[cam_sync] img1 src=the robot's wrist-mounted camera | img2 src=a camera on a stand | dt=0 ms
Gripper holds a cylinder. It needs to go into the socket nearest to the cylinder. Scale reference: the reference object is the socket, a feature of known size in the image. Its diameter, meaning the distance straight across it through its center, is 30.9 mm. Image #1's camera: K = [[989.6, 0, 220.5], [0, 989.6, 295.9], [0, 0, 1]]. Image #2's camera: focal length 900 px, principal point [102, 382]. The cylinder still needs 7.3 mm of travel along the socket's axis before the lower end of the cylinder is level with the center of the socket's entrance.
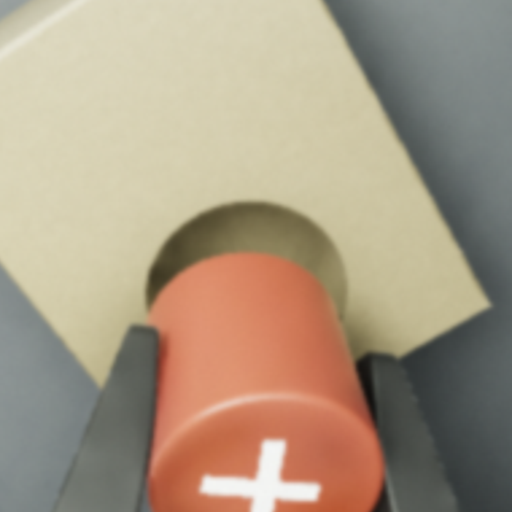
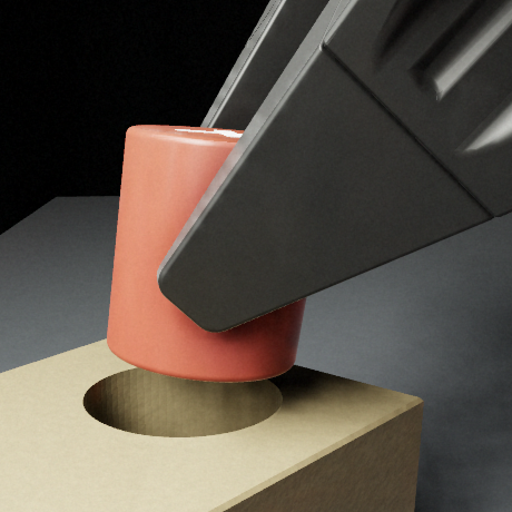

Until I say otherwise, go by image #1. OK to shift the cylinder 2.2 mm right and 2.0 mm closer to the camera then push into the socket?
No. Tilt the cylinder's back end 7° closer to the camera, pivoting on its leading end. Then make that move, and guide it straight in.
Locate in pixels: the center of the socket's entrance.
[247, 296]
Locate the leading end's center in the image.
[241, 333]
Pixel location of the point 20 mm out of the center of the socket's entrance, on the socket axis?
[265, 360]
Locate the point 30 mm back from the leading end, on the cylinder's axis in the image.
[271, 474]
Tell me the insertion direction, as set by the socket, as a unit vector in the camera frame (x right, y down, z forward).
[-0.09, -0.43, 0.90]
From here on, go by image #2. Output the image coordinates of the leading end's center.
[200, 353]
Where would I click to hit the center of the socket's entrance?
[181, 396]
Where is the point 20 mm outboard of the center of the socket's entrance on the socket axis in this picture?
[179, 270]
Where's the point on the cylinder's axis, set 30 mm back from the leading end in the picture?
[223, 149]
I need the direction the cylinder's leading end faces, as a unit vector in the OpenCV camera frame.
[-0.07, 0.94, 0.32]
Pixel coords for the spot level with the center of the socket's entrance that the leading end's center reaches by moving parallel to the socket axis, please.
[200, 398]
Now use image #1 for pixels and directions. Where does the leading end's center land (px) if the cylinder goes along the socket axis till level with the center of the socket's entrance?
[236, 311]
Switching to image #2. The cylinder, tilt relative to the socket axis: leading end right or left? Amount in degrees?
left, 7°
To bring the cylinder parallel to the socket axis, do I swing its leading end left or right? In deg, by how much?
right, 7°
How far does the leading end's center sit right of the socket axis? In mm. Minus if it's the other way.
2.9
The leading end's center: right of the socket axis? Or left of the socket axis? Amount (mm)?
right, 2.9 mm
